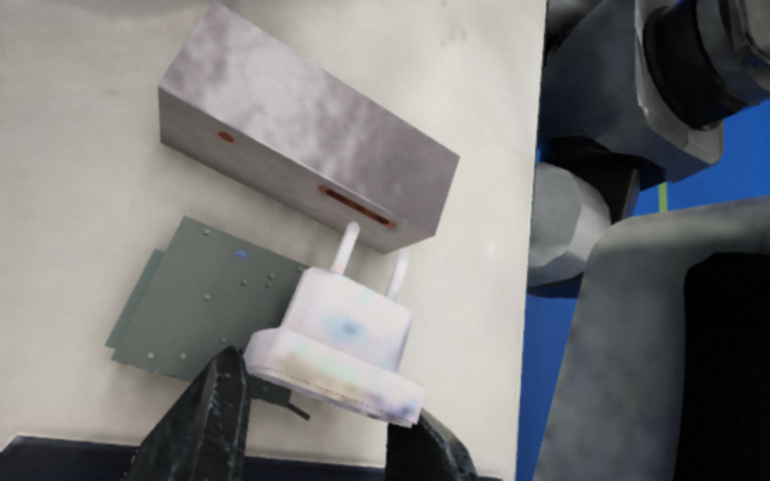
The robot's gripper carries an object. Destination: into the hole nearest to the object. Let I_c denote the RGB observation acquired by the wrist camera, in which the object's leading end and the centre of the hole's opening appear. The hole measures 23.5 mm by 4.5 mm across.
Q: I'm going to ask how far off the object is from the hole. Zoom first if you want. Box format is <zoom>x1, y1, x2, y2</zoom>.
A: <zoom>190, 120, 500, 430</zoom>
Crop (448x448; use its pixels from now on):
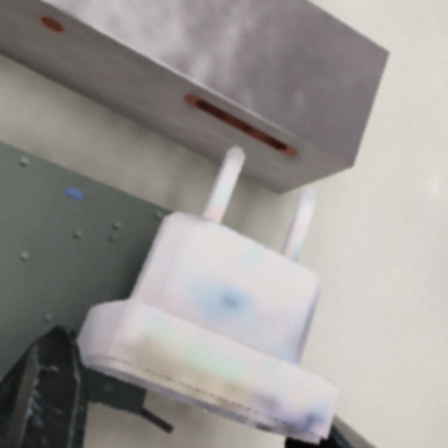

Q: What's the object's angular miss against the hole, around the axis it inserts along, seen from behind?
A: 4 degrees clockwise

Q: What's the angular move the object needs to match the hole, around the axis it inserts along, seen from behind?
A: 4 degrees counterclockwise

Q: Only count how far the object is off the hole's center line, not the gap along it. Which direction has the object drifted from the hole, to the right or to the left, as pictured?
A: It has drifted to the right.

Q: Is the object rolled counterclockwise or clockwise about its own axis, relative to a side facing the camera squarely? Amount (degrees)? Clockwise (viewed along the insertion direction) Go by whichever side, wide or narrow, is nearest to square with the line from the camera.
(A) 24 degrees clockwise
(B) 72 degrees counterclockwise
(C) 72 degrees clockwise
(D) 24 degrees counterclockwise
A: A

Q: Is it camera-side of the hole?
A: Yes.

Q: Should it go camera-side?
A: No.

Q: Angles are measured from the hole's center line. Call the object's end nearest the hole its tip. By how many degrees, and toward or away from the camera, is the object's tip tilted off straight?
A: 4 degrees, away from the camera.

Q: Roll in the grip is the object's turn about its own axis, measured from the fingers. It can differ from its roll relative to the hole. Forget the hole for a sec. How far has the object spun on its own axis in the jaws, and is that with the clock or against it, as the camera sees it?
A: 3 degrees with the clock

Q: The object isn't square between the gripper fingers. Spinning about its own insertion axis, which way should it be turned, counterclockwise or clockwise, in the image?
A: counterclockwise
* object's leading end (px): [275, 169]
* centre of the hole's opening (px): [242, 126]
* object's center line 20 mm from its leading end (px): [245, 256]
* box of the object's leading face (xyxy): [226, 142, 322, 195]
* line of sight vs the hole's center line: 67 degrees
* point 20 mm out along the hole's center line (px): [210, 205]
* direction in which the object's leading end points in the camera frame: [0.30, -0.86, 0.41]
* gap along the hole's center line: 9.3 mm
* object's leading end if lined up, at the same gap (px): [227, 162]
